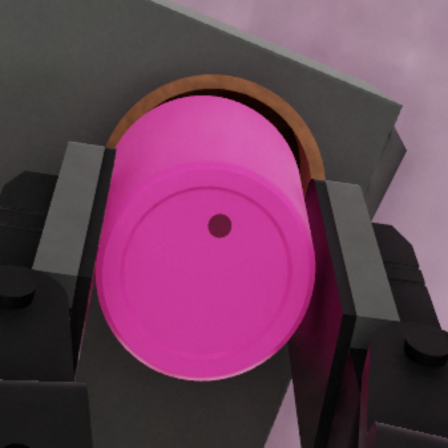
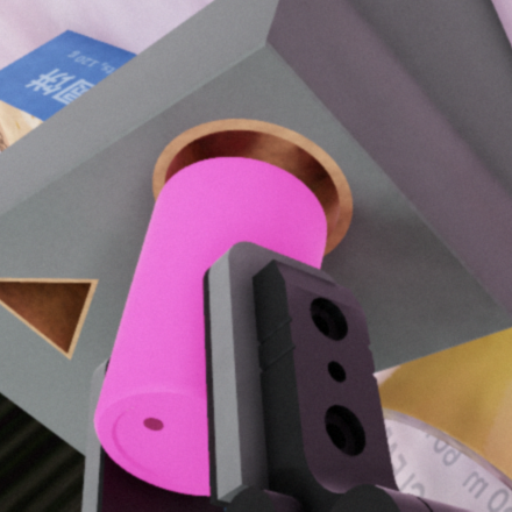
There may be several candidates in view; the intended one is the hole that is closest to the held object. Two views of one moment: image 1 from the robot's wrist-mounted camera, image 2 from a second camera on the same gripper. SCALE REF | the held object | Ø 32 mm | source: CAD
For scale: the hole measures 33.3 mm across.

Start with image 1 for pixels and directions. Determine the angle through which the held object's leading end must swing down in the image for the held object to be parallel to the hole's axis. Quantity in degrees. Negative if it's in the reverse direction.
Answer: 2
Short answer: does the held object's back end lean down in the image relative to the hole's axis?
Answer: yes
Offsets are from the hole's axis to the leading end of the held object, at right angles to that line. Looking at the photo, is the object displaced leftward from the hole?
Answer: Yes
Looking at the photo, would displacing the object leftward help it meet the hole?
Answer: No
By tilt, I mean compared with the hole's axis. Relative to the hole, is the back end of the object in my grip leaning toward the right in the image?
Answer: Yes
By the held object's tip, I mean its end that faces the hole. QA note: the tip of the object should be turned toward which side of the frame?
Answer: Right
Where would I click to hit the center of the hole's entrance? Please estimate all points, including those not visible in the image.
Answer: (212, 187)
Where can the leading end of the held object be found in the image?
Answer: (202, 192)
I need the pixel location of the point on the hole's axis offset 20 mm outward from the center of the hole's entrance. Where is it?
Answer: (213, 212)
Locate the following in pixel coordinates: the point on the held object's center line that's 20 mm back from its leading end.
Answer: (206, 222)
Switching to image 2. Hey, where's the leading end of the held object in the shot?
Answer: (240, 224)
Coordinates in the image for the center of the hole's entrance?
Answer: (250, 200)
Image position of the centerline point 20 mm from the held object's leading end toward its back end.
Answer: (221, 305)
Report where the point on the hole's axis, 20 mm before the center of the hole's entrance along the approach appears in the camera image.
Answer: (228, 278)
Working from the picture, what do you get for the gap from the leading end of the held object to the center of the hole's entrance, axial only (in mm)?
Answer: 5
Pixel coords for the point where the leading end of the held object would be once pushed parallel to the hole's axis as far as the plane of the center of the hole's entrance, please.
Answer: (245, 205)
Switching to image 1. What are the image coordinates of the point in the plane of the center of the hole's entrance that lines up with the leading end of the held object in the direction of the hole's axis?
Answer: (202, 186)
